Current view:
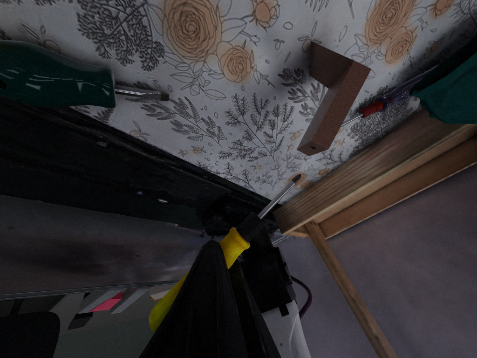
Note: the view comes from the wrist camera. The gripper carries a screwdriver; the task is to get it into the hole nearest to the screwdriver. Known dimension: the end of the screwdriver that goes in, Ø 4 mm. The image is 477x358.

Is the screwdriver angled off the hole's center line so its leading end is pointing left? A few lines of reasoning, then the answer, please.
Leading end at (300, 174)
50 mm back along its center line: (254, 222)
If it were straight, that would be at (269, 232)
The difference has a component of 17.5 px left
At about 1.38 px/mm, that's 17.5 / 1.38 = 12.7 mm
Its back end leans asin(12.7 / 50) = 15° that way, so its leading end points right
Answer: No
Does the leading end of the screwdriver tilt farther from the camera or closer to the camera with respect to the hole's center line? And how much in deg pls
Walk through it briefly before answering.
If it were straight, the screwdriver would be seen about 81° from end-on
It's seen about 69° from end-on
Its back end leans 81 - 69 = 12° closer to the camera, so its leading end points farther from the camera
Answer: Farther, 12°
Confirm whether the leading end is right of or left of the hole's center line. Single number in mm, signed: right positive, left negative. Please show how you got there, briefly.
Leading end at (300, 174), hole at (312, 147)
Gap along the axis ≈ 21.6 mm
Pushed straight in, it lands at (314, 149)
Its miss has a component of 2.3 px right
Scale that way ≈ 1.4 px/mm
Offset = 2.3 / 1.4 = 1.6 mm
Answer: 1.6
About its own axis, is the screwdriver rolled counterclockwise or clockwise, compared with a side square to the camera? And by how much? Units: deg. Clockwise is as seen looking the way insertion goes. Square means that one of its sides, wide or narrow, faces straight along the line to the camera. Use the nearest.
Can't tell exactly from this view: somewhere between 73° clockwise and 11° counterclockwise. A closer look or another angle would help.
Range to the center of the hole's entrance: 14.1 cm
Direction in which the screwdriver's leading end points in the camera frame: [0.71, -0.70, 0.11]
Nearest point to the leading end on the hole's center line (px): (298, 173)
